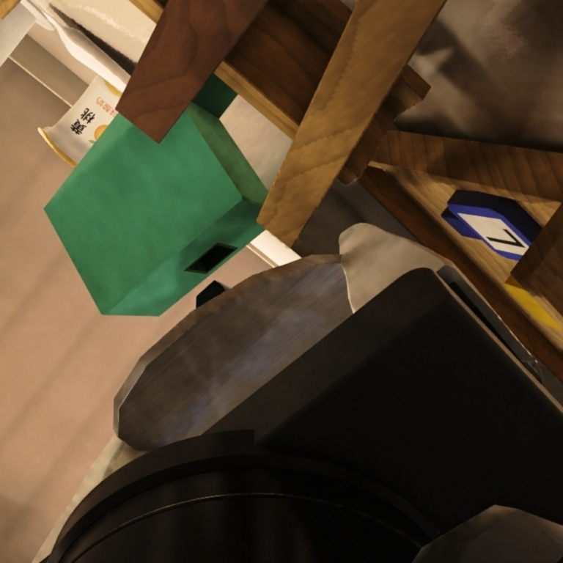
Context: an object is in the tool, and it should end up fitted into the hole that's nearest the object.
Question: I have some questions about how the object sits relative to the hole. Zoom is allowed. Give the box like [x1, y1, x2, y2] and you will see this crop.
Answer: [50, 170, 280, 400]
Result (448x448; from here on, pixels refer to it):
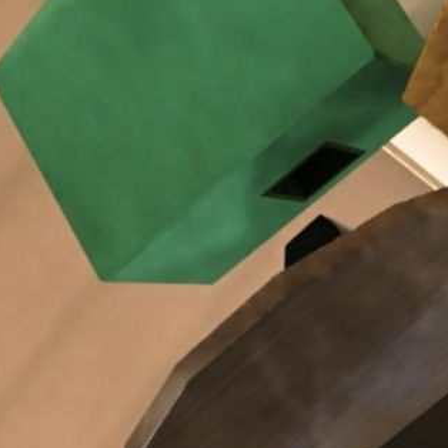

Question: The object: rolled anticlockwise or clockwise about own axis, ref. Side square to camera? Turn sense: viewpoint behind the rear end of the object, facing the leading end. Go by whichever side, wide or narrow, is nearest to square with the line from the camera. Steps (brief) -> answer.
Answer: Across its leading end, its midline runs from [294, 252] to [335, 216]
Square to the camera, that would run from [290, 249] to [339, 219]
So it's rolled about 20° anticlockwise
=> Anticlockwise

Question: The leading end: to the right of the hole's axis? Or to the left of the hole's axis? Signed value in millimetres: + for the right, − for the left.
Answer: -4.5

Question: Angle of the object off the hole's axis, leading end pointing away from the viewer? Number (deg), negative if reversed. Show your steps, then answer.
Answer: If it were straight, the object would be seen about 71° from end-on
It's seen about 61° from end-on
Its rear end leans 71 - 61 = 10° toward the viewer, so its leading end points away from the viewer
=> +10

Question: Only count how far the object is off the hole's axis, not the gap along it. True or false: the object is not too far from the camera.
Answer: False

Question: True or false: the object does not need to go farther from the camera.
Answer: True
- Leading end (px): [314, 234]
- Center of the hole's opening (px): [314, 173]
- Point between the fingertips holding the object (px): [400, 322]
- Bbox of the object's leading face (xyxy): [278, 209, 350, 258]
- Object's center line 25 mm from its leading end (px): [401, 373]
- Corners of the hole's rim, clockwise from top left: [268, 192], [324, 145], [359, 154], [305, 198]
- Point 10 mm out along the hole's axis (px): [350, 230]
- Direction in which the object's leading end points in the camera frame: [-0.51, -0.73, 0.45]
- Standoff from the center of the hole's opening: 6.6 mm
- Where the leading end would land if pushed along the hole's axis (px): [291, 197]
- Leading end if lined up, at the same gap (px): [338, 210]
